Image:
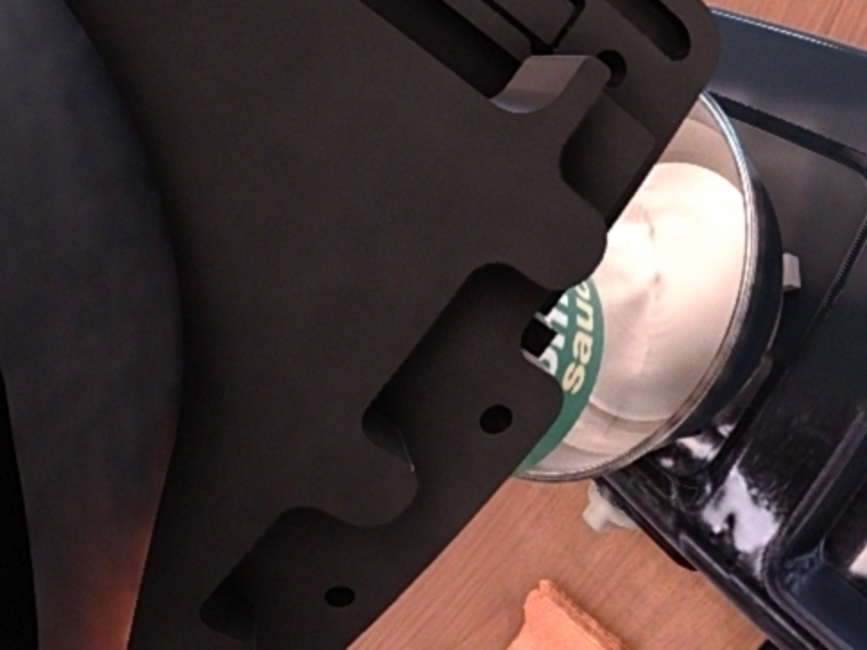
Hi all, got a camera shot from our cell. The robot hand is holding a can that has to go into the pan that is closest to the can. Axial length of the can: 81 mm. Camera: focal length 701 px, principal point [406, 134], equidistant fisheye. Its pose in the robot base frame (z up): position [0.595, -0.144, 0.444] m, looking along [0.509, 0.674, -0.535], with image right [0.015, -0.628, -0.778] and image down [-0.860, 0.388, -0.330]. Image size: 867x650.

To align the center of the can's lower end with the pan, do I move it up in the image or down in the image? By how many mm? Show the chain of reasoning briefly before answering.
Leading end at [493, 359], pan at [552, 257]
Gap along the axis ≈ 14.3 mm
Pushed straight in, it lands at [531, 365]
Its miss has a component of 110.8 px down in the image
Scale that way ≈ 3.77 px/mm
Offset = 110.8 / 3.77 = 29.4 mm
Answer: up, 29.4 mm

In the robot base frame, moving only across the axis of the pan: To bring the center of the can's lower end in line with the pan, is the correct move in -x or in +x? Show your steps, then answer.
Move down in the image ≈ -29.4 mm, along [-0.91, 0.40, 0.00]
Move away from the camera ≈ 2.5 mm, along [0.40, 0.91, 0.00]
x: -29.4 × -0.91 + 2.5 × 0.4 = 27.8 mm
Answer: +x

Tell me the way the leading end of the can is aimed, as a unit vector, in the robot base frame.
[-0.16, 0.09, -0.98]

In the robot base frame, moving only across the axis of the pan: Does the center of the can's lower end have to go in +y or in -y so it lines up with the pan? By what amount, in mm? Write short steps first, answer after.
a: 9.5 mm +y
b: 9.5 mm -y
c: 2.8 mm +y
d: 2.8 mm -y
Move down in the image ≈ -29.4 mm, along [-0.91, 0.40, 0.00]
Move away from the camera ≈ 2.5 mm, along [0.40, 0.91, 0.00]
y: -29.4 × 0.4 + 2.5 × 0.91 = -9.5 mm
Answer: b

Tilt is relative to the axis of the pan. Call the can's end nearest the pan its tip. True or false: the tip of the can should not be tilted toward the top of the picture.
False

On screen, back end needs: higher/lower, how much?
Lower, 11°

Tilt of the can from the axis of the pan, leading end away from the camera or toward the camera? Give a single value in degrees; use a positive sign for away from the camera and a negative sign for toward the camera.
1

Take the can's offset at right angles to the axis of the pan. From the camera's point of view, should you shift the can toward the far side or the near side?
The far side

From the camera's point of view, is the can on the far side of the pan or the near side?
The near side
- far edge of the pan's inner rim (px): [427, 235]
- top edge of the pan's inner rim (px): [597, 61]
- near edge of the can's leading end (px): [594, 393]
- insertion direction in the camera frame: [0.78, 0.33, 0.53]
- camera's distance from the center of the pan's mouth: 18.9 cm
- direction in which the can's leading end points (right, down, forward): [0.70, 0.50, 0.50]
